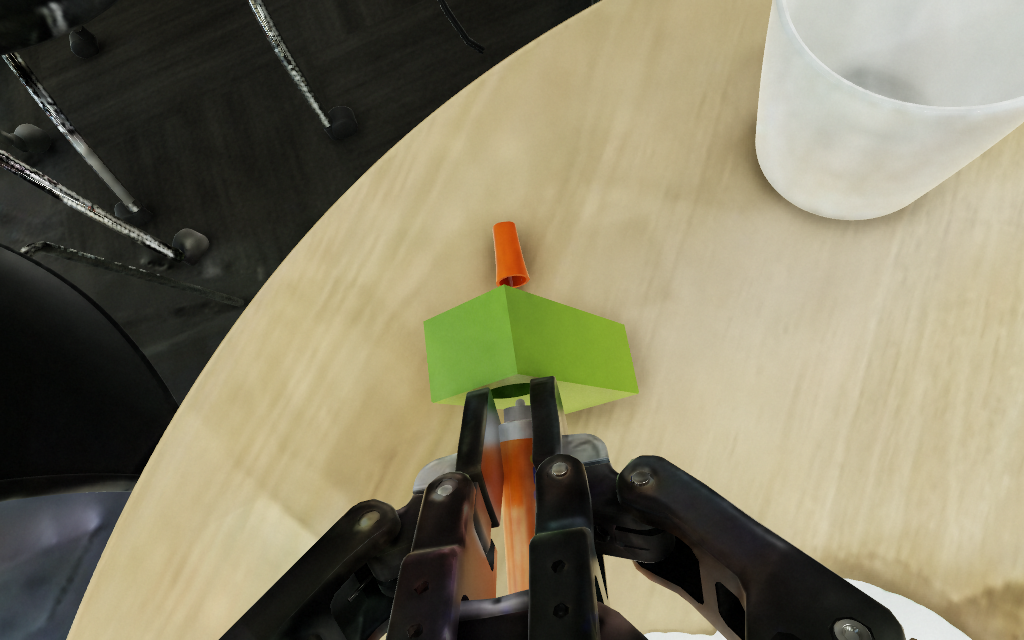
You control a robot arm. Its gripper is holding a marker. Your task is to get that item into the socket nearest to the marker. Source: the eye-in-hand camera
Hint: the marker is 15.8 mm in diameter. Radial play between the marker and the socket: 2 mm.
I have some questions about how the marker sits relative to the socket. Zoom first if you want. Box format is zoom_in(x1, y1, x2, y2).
zoom_in(400, 290, 670, 560)
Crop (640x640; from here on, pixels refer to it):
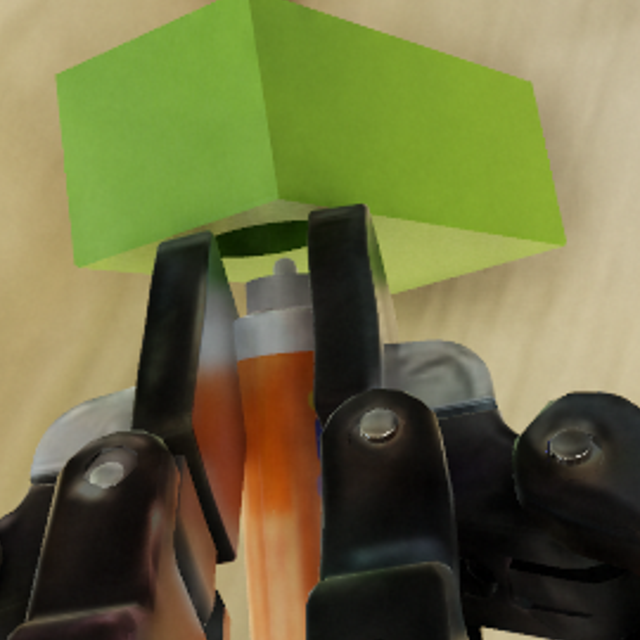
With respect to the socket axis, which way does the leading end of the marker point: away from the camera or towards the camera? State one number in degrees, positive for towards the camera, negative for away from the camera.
0
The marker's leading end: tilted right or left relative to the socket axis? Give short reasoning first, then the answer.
Leading end at [284, 257]
30 mm back along its center line: [303, 492]
If it were straight, that would be at [319, 491]
The difference has a component of 15.8 px left
At about 7.97 px/mm, that's 15.8 / 7.97 = 2.0 mm
Its rear end leans asin(2.0 / 30) = 4° that way, so its leading end points right
=> Right
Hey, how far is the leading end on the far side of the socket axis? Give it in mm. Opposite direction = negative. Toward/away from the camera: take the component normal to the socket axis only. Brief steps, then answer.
Leading end at [284, 257], socket at [267, 239]
Gap along the axis ≈ 3.8 mm
Pushed straight in, it lands at [280, 229]
Its miss has a component of 8.2 px towards the camera
Scale that way ≈ 1.63 px/mm
Offset = 8.2 / 1.63 = 5.0 mm
=> -5.0
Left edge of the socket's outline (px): [196, 250]
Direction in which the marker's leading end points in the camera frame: [-0.08, -0.94, 0.32]
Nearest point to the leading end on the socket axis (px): [271, 267]
